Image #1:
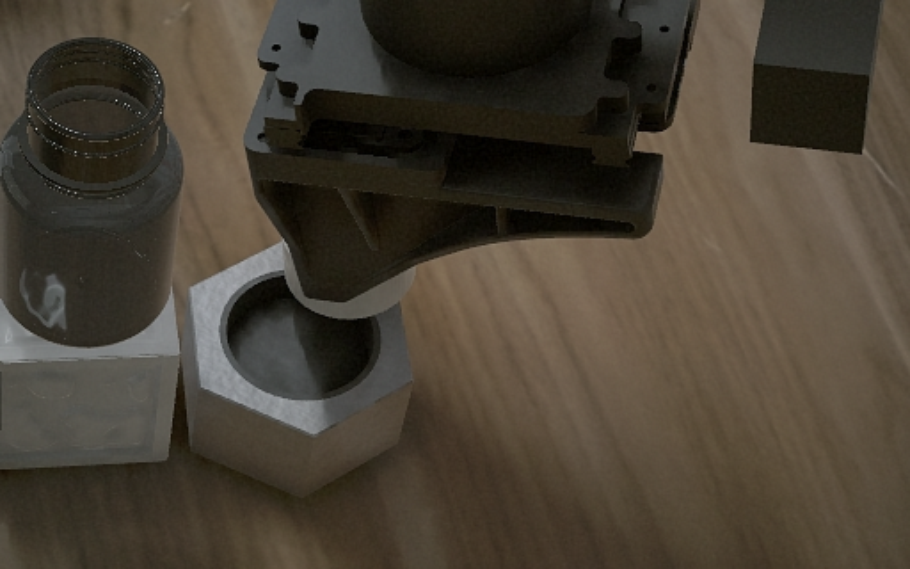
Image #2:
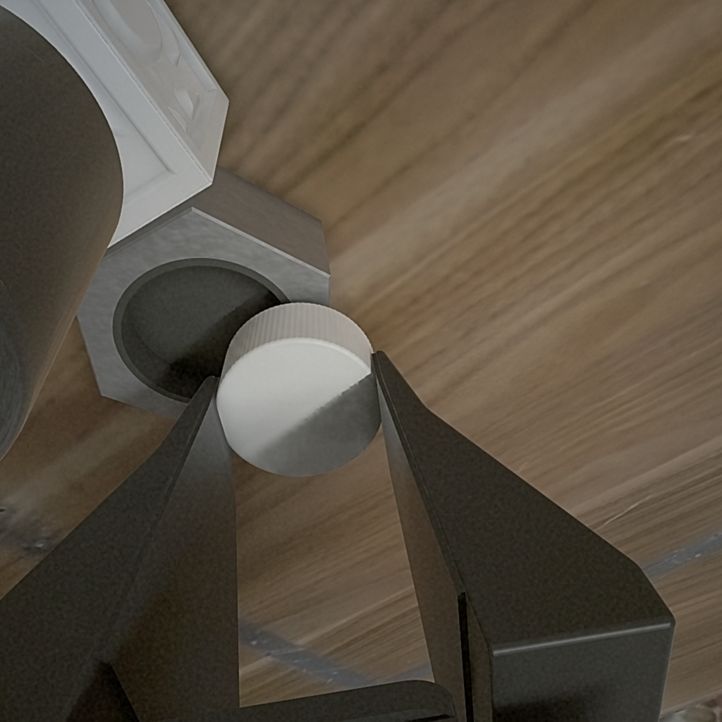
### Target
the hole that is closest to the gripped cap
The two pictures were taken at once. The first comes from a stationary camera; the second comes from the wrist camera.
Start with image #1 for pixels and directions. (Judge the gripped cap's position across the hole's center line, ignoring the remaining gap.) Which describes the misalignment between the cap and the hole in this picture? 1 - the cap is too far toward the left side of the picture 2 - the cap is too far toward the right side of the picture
2

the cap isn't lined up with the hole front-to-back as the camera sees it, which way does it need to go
forward, toward the camera

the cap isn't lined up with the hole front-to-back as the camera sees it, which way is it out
back, away from the camera

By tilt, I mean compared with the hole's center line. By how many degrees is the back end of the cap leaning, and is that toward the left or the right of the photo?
9°, toward the left.

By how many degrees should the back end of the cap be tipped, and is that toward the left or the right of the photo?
9°, toward the right.
